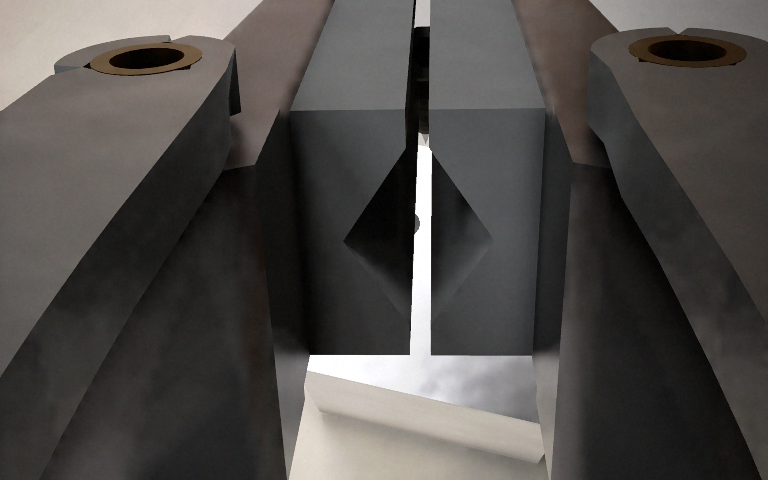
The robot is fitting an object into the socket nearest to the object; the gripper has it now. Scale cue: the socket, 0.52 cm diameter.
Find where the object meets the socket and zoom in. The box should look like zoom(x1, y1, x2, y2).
zoom(250, 0, 550, 300)
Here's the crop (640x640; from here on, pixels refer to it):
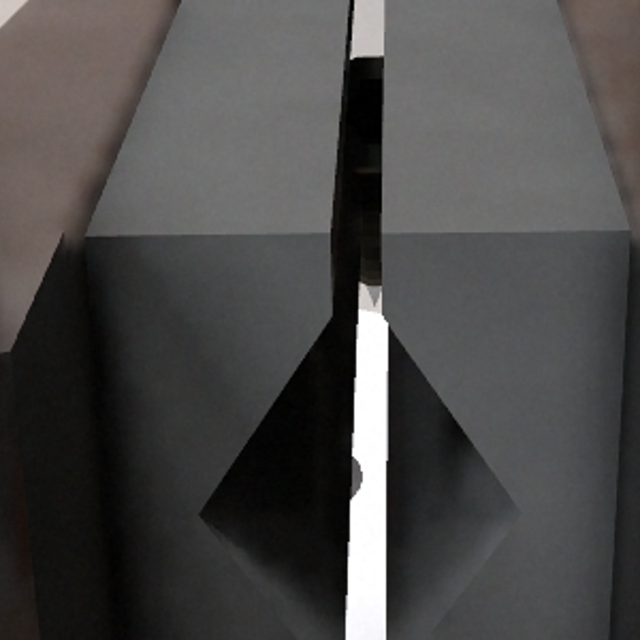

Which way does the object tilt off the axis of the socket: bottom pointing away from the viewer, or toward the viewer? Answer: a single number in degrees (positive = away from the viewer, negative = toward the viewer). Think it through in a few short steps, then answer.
If it were straight, the object would be seen about 28° from end-on
It's seen about 24° from end-on
Its top leans 28 - 24 = 4° toward the viewer, so its bottom points away from the viewer
So: +4

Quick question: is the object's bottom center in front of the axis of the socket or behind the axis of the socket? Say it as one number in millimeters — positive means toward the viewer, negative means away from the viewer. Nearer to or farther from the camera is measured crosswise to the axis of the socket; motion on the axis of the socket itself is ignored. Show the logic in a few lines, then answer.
Bottom at (375, 307), socket at (332, 476)
Gap along the axis ≈ 29.6 mm
Pushed straight in, it lands at (378, 472)
Its miss has a component of 2.3 px away from the viewer
Scale that way ≈ 10.92 px/mm
Offset = 2.3 / 10.92 = 0.2 mm
So: -0.2

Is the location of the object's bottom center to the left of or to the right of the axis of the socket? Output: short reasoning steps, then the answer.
Bottom at (375, 307), socket at (332, 476)
Gap along the axis ≈ 29.6 mm
Pushed straight in, it lands at (378, 472)
Its miss has a component of 46.1 px to the right
Scale that way ≈ 11.86 px/mm
Offset = 46.1 / 11.86 = 3.9 mm
So: right
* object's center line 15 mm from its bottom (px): (373, 208)
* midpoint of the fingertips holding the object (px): (373, 54)
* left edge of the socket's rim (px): (301, 478)
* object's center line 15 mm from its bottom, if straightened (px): (372, 196)
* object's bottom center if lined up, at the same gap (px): (319, 313)
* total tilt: 3°
